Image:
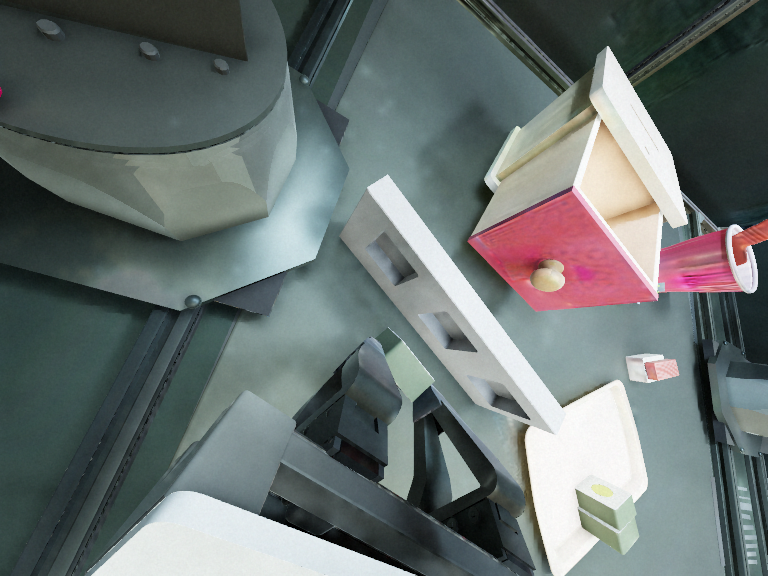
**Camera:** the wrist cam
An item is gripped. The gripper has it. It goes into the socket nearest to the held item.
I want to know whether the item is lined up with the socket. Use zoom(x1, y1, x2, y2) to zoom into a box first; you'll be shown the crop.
zoom(340, 260, 500, 420)
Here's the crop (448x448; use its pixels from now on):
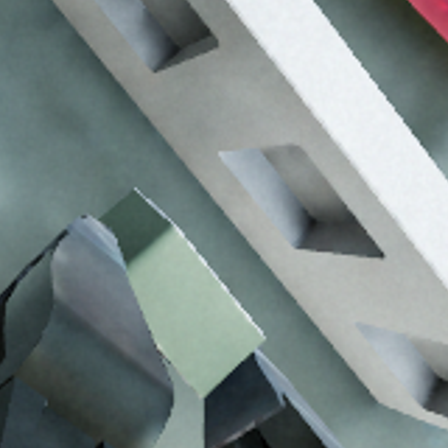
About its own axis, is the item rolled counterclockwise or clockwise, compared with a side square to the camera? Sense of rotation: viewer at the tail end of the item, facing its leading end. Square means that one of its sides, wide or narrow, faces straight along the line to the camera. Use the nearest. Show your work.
Across its leading end, its midline runs from (152, 202) to (237, 308)
Square to the camera, that would run from (147, 199) to (247, 317)
So it's rolled about 28° clockwise
Answer: clockwise
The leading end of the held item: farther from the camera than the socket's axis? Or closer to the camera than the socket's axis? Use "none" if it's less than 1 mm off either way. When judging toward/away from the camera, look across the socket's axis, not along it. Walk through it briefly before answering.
Leading end at (195, 256), socket at (295, 202)
Gap along the axis ≈ 34.7 mm
Pushed straight in, it lands at (274, 165)
Its miss has a component of 14.6 px closer to the camera
Scale that way ≈ 1.61 px/mm
Offset = 14.6 / 1.61 = 9.1 mm
Answer: closer
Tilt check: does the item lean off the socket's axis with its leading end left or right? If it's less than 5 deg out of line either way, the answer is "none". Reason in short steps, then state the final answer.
Leading end at (195, 256)
10 mm back along its center line: (166, 283)
If it were straight, that would be at (170, 286)
The difference has a component of 5.4 px left
At about 4.11 px/mm, that's 5.4 / 4.11 = 1.3 mm
Its tail end leans asin(1.3 / 10) = 7° that way, so its leading end points right
Answer: right
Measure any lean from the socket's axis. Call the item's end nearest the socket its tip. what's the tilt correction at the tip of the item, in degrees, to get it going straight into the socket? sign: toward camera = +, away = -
-14°
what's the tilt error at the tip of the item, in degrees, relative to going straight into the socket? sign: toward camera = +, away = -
+14°
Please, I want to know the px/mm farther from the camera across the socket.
1.6
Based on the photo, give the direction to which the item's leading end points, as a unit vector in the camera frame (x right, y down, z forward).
[0.76, -0.63, 0.14]
